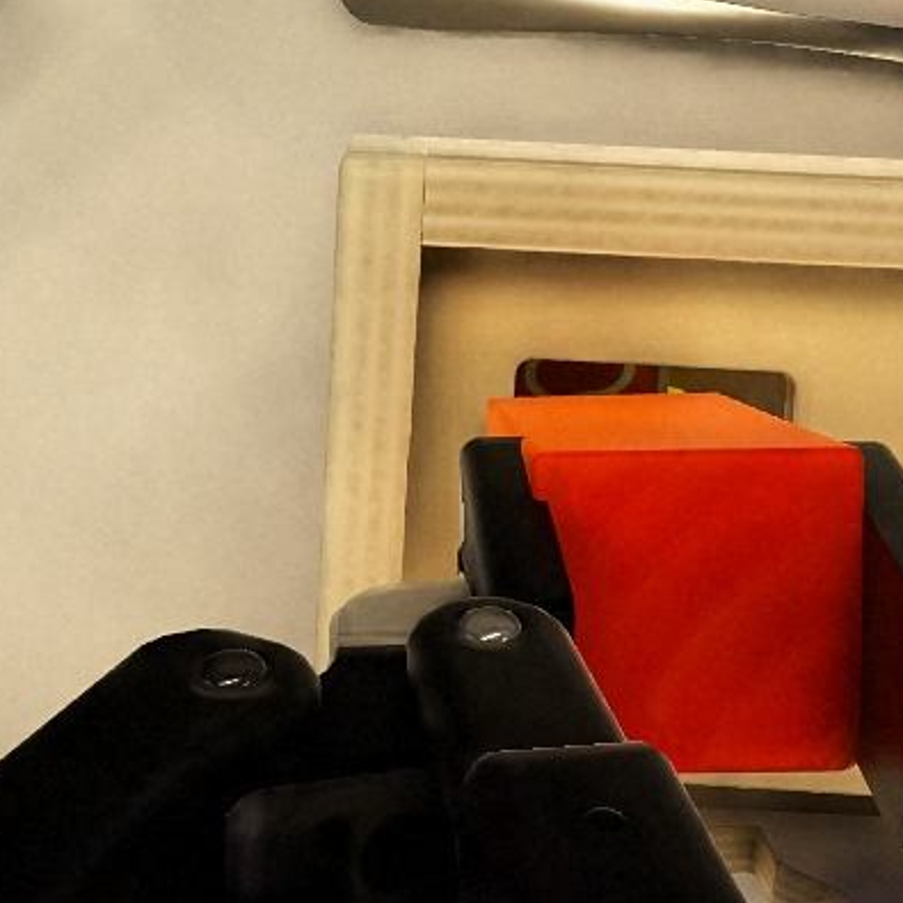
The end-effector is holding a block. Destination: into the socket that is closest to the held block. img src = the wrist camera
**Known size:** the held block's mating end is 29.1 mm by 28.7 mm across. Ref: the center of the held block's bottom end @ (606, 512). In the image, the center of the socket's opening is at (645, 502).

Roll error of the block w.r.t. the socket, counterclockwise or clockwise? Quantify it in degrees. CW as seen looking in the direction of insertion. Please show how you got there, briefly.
Across its leading end, its midline runs from (488, 516) to (724, 508)
Matched to the socket, that would run from (488, 506) to (724, 519)
So it's rolled about 5° counterclockwise
Answer: 5° counterclockwise

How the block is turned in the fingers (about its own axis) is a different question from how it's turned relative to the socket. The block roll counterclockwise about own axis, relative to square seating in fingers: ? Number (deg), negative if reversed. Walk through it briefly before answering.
Across its leading end, its midline runs from (488, 516) to (724, 508)
Square in the fingers, that would run from (488, 512) to (724, 512)
So it's rolled about 2° counterclockwise
Answer: +2

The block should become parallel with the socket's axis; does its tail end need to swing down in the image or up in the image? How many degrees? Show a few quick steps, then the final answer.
Leading end at (606, 512)
50 mm back along its center line: (678, 590)
If it were straight, that would be at (680, 635)
The difference has a component of 44.3 px up in the image
At about 10.39 px/mm, that's 44.3 / 10.39 = 4.3 mm
Its tail end leans asin(4.3 / 50) = 5° that way, so its leading end points down in the image
Answer: 5° down

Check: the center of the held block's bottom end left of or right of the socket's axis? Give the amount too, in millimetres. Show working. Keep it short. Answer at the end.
Leading end at (606, 512), socket at (645, 502)
Gap along the axis ≈ 6.5 mm
Pushed straight in, it lands at (599, 500)
Its miss has a component of 46.3 px left
Scale that way ≈ 7.98 px/mm
Offset = 46.3 / 7.98 = 5.8 mm
Answer: 5.8 mm left

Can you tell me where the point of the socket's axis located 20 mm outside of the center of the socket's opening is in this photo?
(673, 541)

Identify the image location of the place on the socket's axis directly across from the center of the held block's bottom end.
(653, 514)

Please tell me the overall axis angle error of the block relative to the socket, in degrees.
5
